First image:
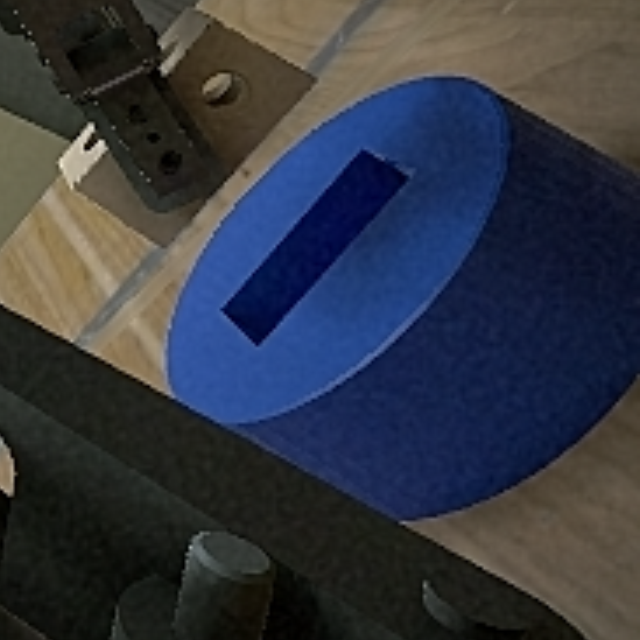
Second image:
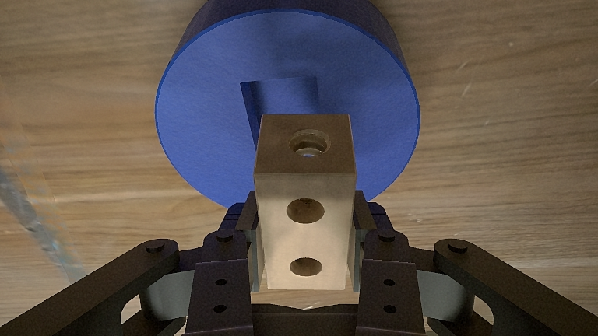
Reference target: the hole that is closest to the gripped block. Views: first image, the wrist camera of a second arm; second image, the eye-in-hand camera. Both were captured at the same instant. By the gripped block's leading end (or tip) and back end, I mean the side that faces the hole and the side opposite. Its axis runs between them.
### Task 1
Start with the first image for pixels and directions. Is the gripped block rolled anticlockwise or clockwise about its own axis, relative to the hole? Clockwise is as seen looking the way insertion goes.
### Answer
clockwise

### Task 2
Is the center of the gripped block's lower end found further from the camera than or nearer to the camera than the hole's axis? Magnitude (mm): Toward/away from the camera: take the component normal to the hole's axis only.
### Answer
9.9 mm nearer

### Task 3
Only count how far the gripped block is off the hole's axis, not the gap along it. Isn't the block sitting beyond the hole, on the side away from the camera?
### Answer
No

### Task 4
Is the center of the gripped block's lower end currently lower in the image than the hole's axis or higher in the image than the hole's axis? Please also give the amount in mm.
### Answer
9.1 mm higher
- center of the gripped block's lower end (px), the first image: (225, 154)
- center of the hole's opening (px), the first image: (311, 245)
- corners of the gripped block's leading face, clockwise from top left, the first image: (283, 60), (319, 80), (165, 250), (144, 218)
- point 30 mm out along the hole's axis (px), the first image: (215, 186)
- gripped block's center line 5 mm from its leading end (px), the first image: (209, 144)
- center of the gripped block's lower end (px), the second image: (306, 178)
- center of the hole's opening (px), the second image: (287, 138)
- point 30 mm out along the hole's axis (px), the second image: (284, 183)
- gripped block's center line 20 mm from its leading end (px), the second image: (305, 218)
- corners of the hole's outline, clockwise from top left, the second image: (239, 82), (316, 75), (326, 184), (264, 188)
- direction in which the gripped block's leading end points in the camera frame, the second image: [0.02, -0.68, 0.74]
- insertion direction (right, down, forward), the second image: [0.02, -0.68, 0.73]
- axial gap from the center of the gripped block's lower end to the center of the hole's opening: 37.0 mm
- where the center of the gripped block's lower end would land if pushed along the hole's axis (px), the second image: (306, 121)
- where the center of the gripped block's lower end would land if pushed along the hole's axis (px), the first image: (348, 229)

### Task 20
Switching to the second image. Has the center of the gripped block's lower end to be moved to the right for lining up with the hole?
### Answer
no

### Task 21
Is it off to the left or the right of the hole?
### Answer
right
